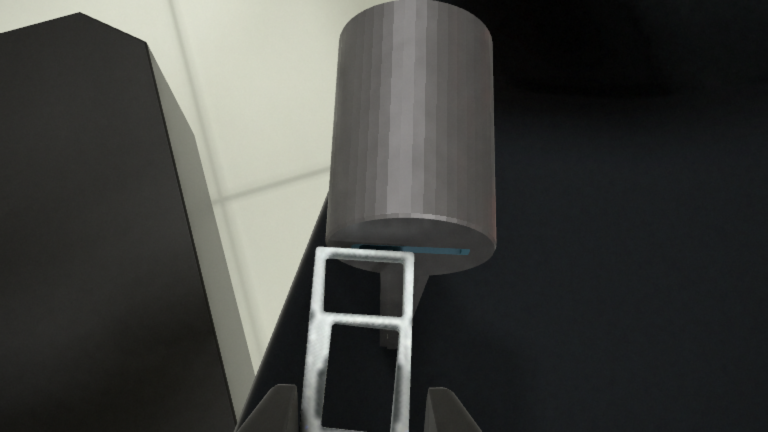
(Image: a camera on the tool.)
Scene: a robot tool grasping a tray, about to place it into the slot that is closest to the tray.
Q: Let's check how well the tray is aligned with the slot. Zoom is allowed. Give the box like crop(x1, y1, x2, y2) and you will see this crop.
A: crop(240, 132, 540, 432)
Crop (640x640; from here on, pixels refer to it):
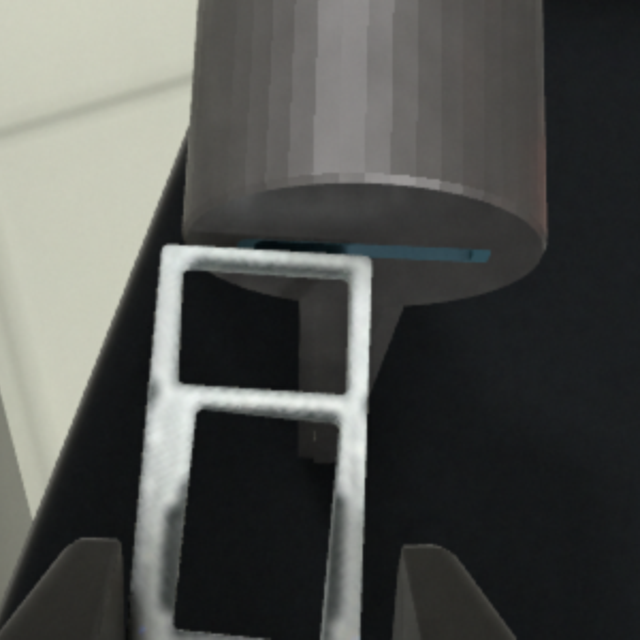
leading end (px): (267, 250)
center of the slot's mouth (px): (363, 250)
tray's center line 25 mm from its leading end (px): (249, 619)
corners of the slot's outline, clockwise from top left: (254, 240), (474, 250), (470, 261), (254, 251)
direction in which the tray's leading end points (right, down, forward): [0.04, -0.93, 0.35]
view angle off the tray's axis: 72 degrees
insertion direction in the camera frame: [0.04, -0.92, 0.38]
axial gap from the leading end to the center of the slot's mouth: 2.1 mm
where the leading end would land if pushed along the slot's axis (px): (268, 221)
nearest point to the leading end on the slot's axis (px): (362, 278)
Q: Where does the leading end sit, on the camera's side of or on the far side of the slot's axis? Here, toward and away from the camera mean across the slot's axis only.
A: camera's side
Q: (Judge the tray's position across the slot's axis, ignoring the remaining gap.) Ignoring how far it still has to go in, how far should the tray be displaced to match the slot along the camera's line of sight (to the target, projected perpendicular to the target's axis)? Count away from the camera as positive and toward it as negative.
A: +5.2 mm
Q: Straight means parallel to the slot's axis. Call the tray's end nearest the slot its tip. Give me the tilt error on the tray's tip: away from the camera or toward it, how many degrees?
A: Toward the camera, 2°
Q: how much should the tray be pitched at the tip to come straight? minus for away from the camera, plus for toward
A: -2°
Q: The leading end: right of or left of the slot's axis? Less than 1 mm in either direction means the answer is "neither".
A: left
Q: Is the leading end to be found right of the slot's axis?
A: no
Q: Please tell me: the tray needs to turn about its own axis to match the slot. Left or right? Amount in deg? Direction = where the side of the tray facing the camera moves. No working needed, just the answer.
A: left, 5 degrees
